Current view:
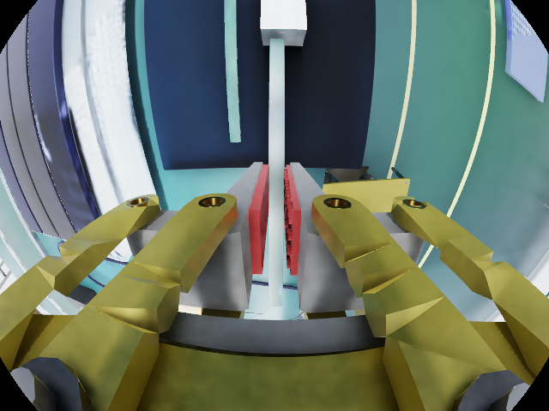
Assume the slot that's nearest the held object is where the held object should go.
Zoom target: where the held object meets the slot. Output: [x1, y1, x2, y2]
[220, 0, 320, 100]
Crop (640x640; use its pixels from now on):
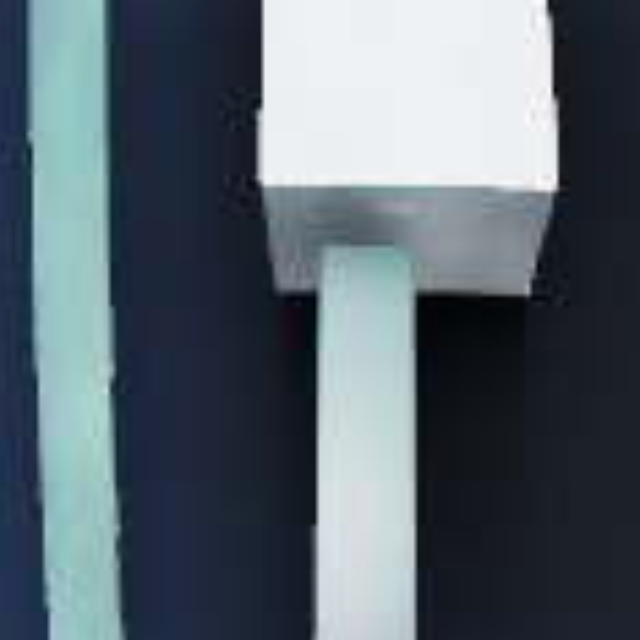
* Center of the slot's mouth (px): [369, 207]
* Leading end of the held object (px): [366, 251]
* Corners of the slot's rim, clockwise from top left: [316, 200], [422, 201], [421, 214], [317, 214]
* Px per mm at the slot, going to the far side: 5.3
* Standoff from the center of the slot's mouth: 0.2 cm
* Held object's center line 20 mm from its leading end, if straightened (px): [367, 444]
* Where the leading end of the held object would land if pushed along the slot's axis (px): [366, 232]

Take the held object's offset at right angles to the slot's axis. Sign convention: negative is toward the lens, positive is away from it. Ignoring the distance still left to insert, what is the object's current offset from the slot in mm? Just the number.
5

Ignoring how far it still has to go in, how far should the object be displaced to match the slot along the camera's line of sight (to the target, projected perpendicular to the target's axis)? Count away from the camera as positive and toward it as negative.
-5 mm

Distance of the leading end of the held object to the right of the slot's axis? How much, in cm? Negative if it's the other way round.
0.0

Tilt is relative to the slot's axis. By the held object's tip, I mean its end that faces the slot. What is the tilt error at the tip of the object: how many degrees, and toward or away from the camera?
7° away from the camera

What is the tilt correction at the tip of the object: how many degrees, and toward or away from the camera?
7° toward the camera

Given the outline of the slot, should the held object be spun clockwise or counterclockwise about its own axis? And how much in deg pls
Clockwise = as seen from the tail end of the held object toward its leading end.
Hard to tell from this view: probably between 10° clockwise and 19° counterclockwise. I'd look again from closer, or from another side.
